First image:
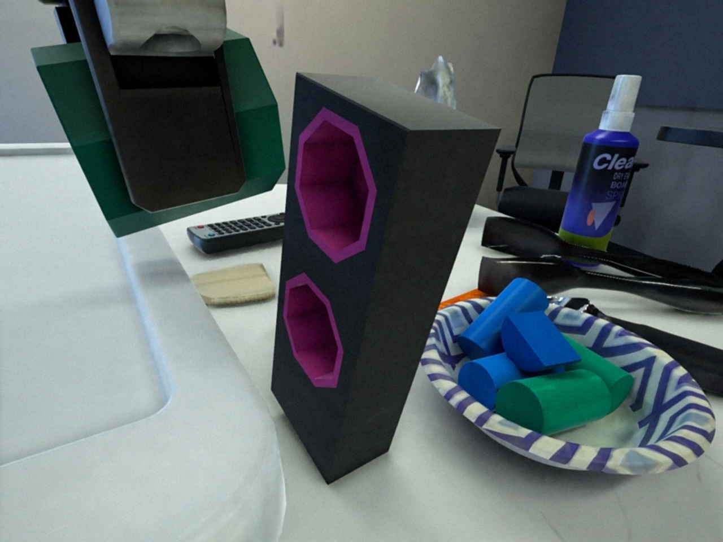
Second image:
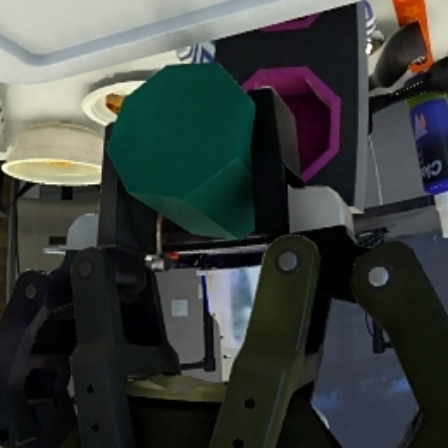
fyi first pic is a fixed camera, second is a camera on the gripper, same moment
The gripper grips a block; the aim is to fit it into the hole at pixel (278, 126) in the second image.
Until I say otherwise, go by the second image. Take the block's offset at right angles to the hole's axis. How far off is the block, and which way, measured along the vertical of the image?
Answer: 24.7 mm toward the bottom
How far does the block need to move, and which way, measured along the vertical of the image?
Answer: 24.7 mm toward the top
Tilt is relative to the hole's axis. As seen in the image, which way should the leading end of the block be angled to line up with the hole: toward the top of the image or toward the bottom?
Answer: top
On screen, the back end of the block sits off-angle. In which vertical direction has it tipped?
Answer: Up
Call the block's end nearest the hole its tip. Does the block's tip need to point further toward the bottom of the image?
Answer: No
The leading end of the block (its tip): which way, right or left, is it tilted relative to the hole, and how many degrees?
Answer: Left, 2°
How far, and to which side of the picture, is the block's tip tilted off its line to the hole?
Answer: 2° to the left
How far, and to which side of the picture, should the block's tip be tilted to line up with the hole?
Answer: 2° to the right
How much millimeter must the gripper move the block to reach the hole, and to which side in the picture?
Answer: 9.5 mm to the right
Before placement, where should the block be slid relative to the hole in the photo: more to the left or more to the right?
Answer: It should be slid more to the right.
